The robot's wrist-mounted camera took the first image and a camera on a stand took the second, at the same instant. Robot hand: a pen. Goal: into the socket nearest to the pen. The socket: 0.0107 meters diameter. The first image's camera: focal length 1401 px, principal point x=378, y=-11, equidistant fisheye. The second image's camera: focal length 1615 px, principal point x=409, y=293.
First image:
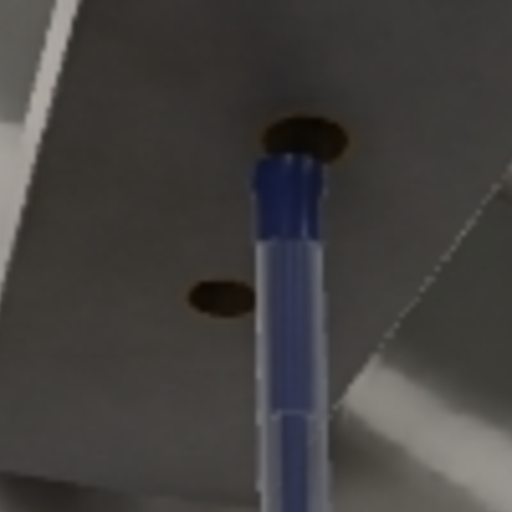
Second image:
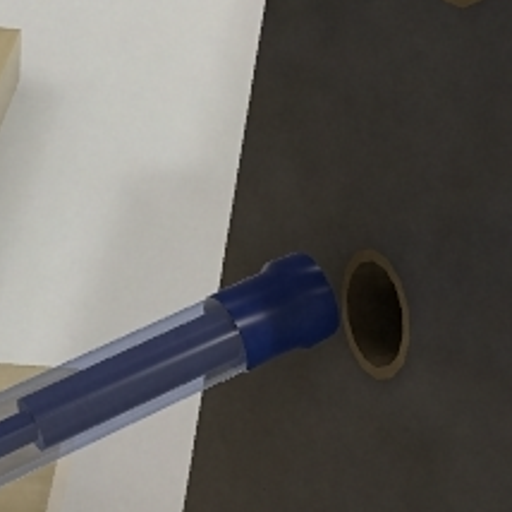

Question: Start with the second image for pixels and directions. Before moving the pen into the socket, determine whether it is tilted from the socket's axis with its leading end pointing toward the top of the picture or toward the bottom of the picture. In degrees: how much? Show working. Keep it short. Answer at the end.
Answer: Leading end at x=314, y=293
30 mm back along its center line: x=30, y=425
If it were straight, that would be at x=12, y=338
The difference has a component of 89.2 px toward the bottom of the picture
At about 11.44 px/mm, that's 89.2 / 11.44 = 7.8 mm
Its rear end leans asin(7.8 / 30) = 15° that way, so its leading end points toward the top of the picture
=> Up, 15°
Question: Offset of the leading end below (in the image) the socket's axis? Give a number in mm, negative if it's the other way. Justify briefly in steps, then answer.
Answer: Leading end at x=314, y=293, socket at x=374, y=314
Gap along the axis ≈ 5.7 mm
Pushed straight in, it lands at x=364, y=285
Its miss has a component of 29.6 px toward the top of the picture
Scale that way ≈ 10.22 px/mm
Offset = 29.6 / 10.22 = 2.9 mm
=> -2.9
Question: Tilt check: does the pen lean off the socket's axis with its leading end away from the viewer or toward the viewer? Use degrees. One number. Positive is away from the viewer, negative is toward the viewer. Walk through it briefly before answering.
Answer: If it were straight, the pen would be seen about 62° from end-on
It's seen about 67° from end-on
Its rear end leans 67 - 62 = 5° away from the viewer, so its leading end points toward the viewer
=> -5
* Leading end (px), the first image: x=287, y=167
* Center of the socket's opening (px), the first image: x=305, y=142
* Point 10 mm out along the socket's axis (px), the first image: x=304, y=208
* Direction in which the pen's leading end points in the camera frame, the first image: [-0.04, -0.88, 0.47]
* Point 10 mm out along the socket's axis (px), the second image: x=283, y=328
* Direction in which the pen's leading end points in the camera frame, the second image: [0.81, -0.39, 0.44]
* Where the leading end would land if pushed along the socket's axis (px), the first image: x=288, y=130
